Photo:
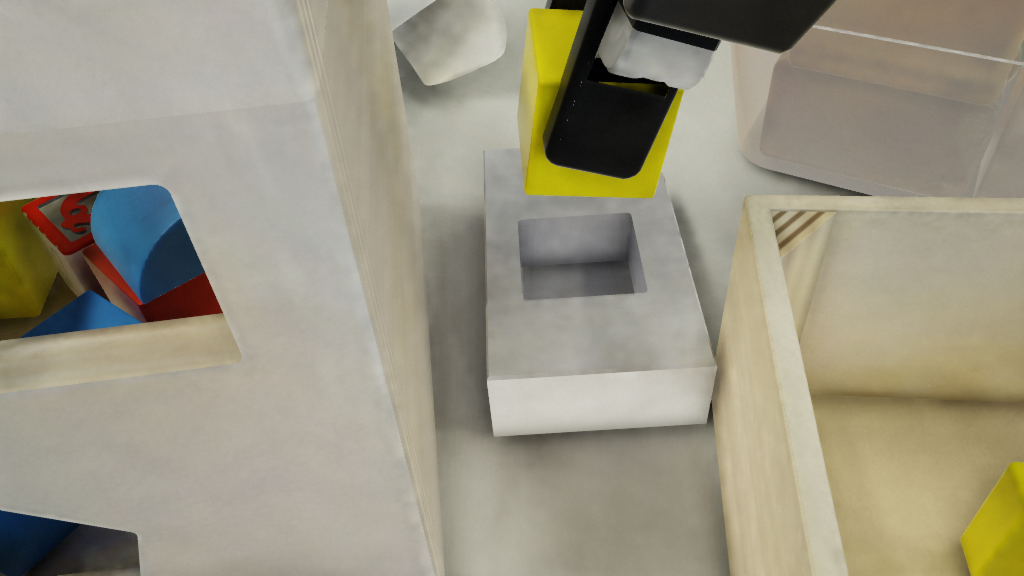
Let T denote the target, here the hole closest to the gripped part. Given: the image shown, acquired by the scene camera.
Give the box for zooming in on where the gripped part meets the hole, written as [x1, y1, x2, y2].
[420, 40, 740, 360]
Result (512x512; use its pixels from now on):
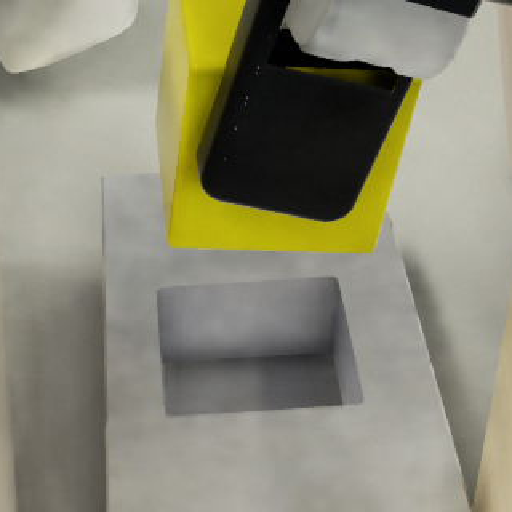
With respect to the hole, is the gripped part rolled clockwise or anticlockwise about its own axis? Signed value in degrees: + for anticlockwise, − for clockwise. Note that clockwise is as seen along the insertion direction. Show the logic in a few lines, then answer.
Across its lower end, its midline runs from [160, 184] to [357, 191]
Matched to the hole, that would run from [159, 182] to [358, 192]
So it's rolled about 1° anticlockwise
Answer: 1
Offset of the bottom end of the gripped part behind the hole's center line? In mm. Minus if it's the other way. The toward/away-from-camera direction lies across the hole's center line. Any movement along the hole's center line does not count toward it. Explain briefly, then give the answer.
Lower end at [259, 187], hole at [255, 342]
Gap along the axis ≈ 29.8 mm
Pushed straight in, it lands at [258, 334]
Its miss has a component of 8.0 px away from the viewer
Scale that way ≈ 4.06 px/mm
Offset = 8.0 / 4.06 = 2.0 mm
Answer: 2.0
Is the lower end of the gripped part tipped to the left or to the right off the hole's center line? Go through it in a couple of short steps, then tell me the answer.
Lower end at [259, 187]
10 mm back along its center line: [270, 132]
If it were straight, that would be at [259, 131]
The difference has a component of 10.1 px to the right
At about 6.93 px/mm, that's 10.1 / 6.93 = 1.5 mm
Its top leans asin(1.5 / 10) = 9° that way, so its lower end points to the left
Answer: Left
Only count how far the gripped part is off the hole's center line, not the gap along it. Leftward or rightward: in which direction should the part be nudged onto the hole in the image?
Leftward
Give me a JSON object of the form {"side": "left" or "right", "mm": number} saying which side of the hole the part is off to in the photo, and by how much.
{"side": "right", "mm": 0.6}
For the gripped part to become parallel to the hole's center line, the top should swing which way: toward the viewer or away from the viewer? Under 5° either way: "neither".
neither
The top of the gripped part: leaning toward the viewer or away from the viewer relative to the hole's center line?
Toward
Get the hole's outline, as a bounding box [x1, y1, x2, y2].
[156, 275, 365, 417]
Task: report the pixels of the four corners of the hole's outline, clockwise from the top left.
[156, 287], [337, 275], [365, 404], [164, 417]
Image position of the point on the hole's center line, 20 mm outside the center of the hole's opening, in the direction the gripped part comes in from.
[255, 247]
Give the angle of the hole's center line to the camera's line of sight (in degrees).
47°
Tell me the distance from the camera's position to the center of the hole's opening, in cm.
21.4 cm
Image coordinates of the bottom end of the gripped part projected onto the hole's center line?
[255, 195]
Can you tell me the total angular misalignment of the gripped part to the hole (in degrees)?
9°
